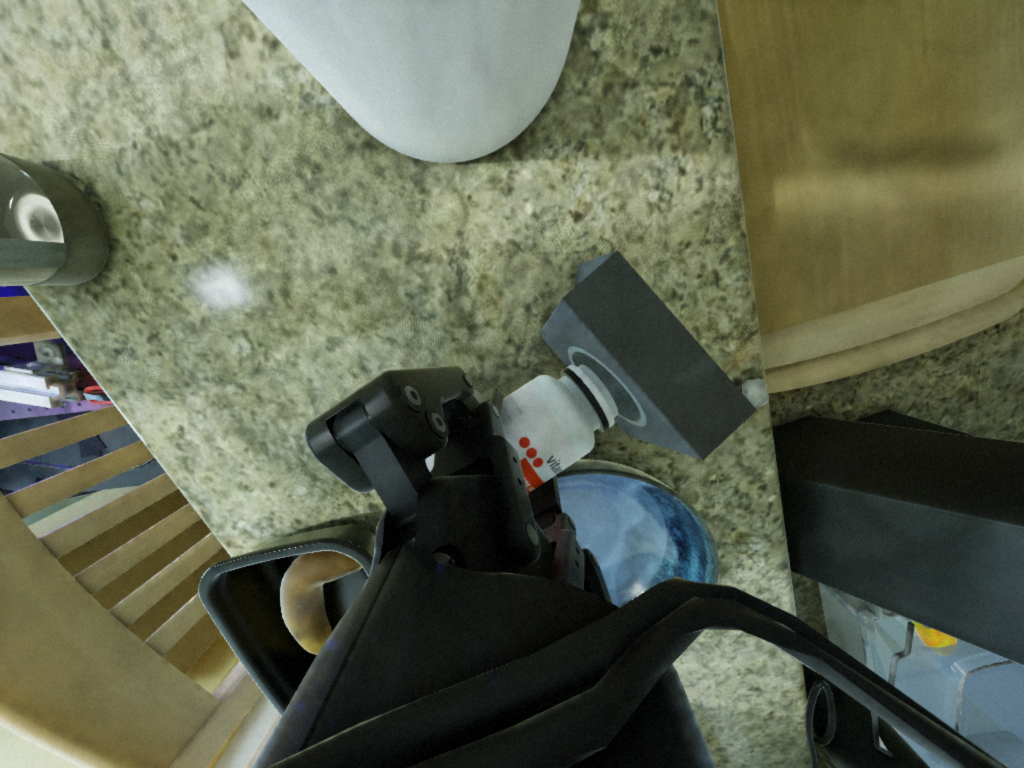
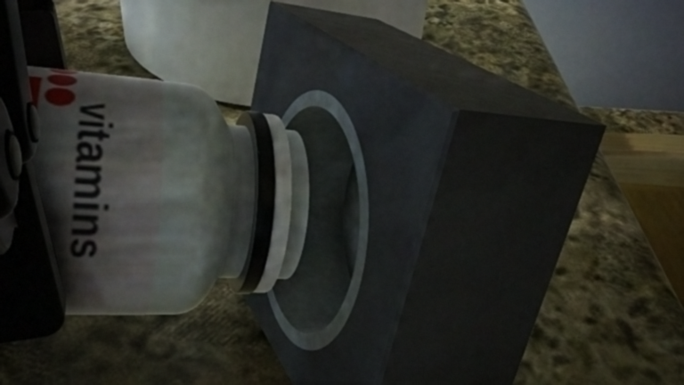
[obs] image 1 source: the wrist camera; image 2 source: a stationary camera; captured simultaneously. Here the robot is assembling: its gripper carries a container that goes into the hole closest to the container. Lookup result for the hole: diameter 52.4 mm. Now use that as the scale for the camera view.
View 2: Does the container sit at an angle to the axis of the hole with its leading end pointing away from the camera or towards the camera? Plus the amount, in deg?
towards, 8 degrees
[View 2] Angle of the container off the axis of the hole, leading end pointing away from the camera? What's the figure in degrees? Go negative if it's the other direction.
-8
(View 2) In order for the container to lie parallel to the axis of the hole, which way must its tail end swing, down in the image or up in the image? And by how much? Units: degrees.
down, 1 degree
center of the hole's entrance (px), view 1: [604, 386]
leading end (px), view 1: [598, 390]
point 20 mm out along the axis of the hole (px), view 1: [578, 410]
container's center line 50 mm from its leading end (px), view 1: [523, 439]
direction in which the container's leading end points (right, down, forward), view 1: [0.83, -0.55, 0.02]
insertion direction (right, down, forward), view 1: [0.75, -0.66, 0.06]
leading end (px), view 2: [287, 204]
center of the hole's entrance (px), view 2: [305, 219]
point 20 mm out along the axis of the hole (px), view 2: [222, 217]
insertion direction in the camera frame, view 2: [0.89, 0.04, 0.46]
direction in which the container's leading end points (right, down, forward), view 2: [0.94, 0.06, 0.33]
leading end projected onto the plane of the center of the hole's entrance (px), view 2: [305, 205]
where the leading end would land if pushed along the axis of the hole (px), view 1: [604, 384]
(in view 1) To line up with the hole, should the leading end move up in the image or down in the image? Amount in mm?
down, 1 mm
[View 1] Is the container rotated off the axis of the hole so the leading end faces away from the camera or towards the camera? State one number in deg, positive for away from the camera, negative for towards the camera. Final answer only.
-1
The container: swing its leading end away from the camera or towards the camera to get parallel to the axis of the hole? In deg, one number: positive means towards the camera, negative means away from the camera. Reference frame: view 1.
-1
